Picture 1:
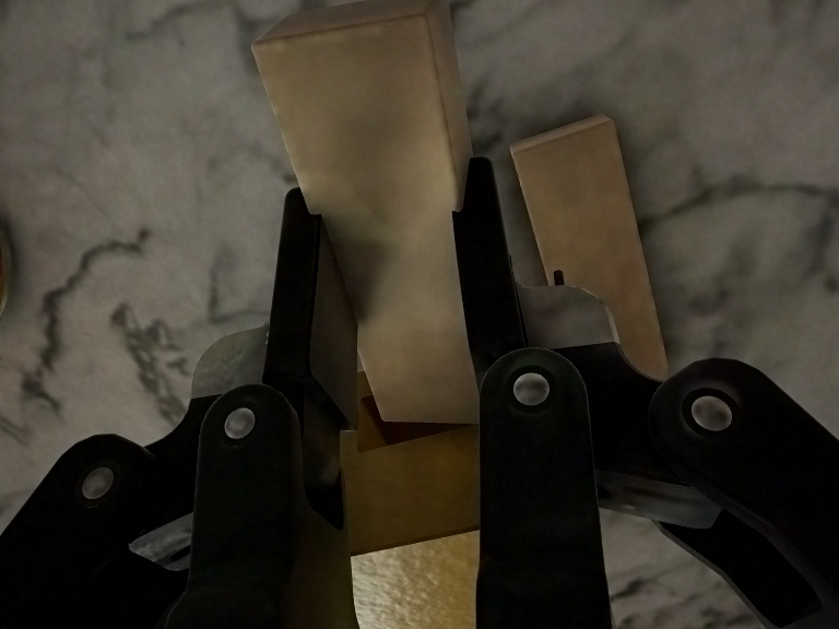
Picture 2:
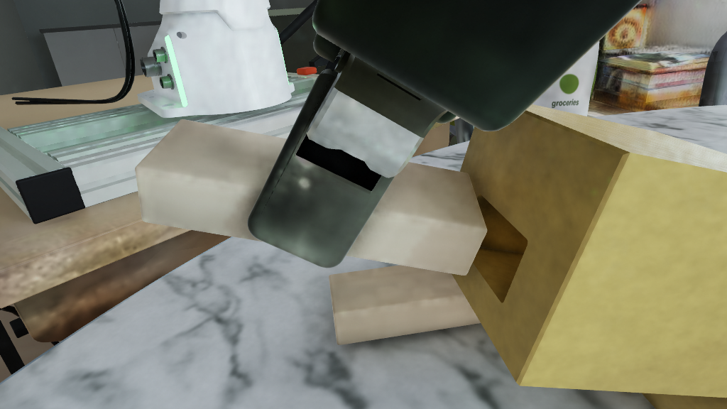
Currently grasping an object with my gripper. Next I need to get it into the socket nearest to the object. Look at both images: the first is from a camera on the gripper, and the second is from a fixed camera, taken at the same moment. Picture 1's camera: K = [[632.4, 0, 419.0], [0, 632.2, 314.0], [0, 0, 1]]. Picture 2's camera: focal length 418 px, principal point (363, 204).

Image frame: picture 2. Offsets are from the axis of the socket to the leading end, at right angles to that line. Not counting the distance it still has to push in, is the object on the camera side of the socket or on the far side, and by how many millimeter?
On the far side, 6.8 mm.
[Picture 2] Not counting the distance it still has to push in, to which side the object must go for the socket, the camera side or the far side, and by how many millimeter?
To the camera side, 6.8 mm.
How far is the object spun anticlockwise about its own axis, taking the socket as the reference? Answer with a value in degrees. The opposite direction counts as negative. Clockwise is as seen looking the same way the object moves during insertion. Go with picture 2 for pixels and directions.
-13
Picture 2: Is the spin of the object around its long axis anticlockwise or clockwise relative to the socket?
clockwise
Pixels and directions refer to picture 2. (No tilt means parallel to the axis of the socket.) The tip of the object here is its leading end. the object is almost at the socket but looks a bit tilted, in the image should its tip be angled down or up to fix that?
its tip should be angled up.
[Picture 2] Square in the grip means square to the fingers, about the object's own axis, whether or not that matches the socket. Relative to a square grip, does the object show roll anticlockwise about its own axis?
no
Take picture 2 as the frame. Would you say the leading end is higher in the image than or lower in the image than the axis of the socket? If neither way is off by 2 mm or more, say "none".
higher
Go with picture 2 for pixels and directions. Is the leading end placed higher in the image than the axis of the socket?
yes
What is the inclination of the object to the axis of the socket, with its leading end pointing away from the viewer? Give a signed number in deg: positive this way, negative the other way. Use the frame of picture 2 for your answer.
-8
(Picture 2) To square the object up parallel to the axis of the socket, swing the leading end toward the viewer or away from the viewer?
away
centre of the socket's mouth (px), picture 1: (414, 410)
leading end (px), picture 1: (446, 397)
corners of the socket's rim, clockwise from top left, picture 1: (360, 398), (469, 369), (475, 424), (356, 453)
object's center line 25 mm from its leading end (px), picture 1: (422, 303)
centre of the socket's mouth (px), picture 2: (489, 243)
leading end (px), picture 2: (468, 221)
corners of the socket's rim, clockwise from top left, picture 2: (479, 192), (528, 241), (502, 304), (460, 245)
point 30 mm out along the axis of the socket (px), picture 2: (367, 227)
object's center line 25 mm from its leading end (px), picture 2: (370, 204)
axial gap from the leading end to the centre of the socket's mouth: 2.8 mm
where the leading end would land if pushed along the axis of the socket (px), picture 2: (478, 223)
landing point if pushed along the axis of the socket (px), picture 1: (450, 406)
